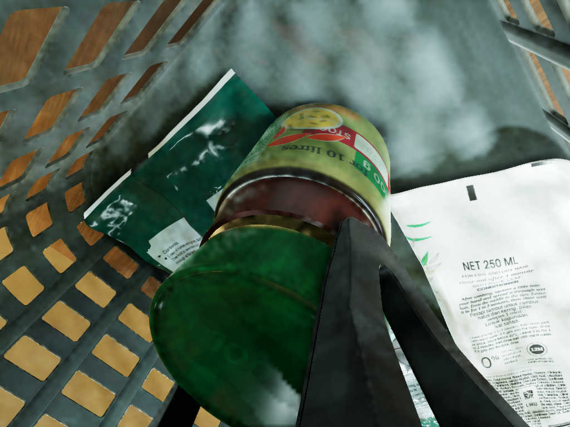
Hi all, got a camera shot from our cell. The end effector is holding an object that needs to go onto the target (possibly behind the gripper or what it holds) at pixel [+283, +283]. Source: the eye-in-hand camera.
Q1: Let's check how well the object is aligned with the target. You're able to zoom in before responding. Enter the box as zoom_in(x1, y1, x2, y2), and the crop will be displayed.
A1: zoom_in(100, 100, 410, 410)
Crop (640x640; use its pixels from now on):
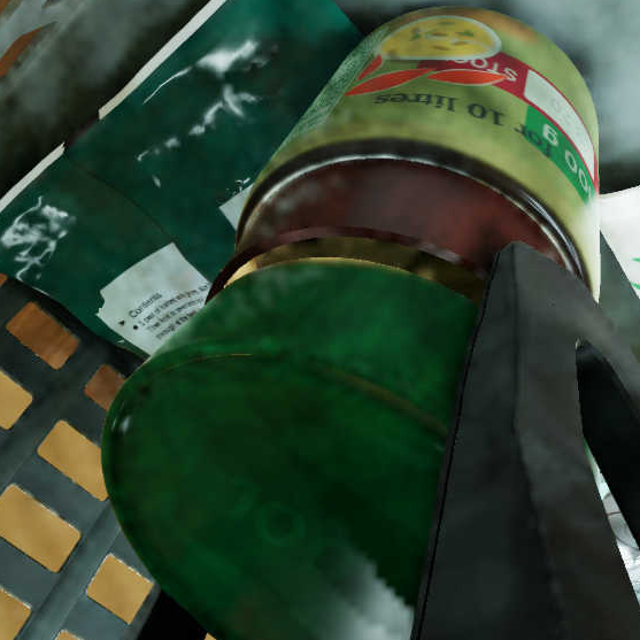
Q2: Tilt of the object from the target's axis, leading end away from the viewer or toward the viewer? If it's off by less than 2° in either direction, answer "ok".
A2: Away
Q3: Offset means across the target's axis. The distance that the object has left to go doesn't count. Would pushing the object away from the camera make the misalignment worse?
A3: Yes
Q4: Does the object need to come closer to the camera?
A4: Yes.
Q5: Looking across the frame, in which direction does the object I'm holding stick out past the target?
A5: To the right.
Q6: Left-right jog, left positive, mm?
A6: 3 mm
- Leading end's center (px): [372, 449]
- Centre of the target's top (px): [377, 378]
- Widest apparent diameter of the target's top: 381 px
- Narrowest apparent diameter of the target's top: 249 px
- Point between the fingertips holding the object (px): [375, 382]
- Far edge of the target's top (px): [346, 479]
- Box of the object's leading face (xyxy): [183, 256, 600, 605]
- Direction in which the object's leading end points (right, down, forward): [0.34, -0.45, 0.83]
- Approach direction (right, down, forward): [0.24, -0.59, 0.77]
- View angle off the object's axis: 49°
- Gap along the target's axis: 9 mm
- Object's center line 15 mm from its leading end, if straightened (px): [344, 540]
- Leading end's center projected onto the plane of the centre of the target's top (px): [387, 403]
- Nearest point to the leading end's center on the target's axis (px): [362, 425]
